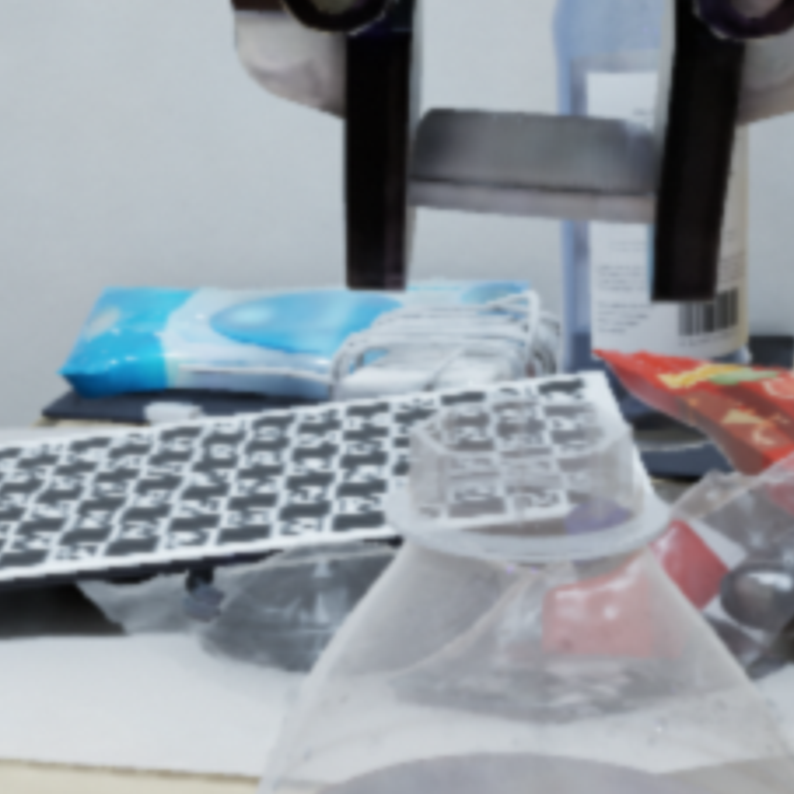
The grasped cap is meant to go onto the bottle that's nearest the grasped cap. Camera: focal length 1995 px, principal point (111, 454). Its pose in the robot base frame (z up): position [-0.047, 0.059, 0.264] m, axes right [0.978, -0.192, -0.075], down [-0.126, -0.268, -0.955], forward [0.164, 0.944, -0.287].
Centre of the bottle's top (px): (519, 427)
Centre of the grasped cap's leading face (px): (531, 220)
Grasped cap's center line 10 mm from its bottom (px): (536, 131)
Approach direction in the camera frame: [0.08, 0.96, 0.29]
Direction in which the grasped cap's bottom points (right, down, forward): [-0.02, 0.98, 0.17]
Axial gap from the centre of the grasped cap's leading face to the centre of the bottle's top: 20 mm
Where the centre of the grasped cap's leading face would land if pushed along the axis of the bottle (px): (533, 391)

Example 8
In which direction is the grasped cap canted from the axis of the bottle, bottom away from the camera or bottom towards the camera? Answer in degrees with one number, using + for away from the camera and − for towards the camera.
-8

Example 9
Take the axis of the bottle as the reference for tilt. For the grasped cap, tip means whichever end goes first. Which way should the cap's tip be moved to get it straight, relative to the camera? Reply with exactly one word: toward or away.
away

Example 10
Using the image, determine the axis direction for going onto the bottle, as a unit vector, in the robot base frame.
[0.00, 0.00, -1.00]

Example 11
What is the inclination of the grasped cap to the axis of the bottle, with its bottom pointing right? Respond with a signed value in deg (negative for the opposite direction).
-4

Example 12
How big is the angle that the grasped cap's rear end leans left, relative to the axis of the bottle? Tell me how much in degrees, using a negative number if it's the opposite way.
-4

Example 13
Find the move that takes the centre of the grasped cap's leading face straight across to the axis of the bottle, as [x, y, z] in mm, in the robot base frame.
[-7.1, -13.1, 0.0]

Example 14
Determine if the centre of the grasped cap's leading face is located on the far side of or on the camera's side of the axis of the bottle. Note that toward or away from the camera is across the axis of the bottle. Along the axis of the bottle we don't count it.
Far side

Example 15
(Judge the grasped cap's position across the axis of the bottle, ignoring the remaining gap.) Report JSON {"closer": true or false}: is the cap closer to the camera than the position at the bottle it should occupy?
{"closer": false}

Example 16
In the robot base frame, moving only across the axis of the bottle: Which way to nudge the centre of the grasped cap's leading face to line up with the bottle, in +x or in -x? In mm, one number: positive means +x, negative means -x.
-7
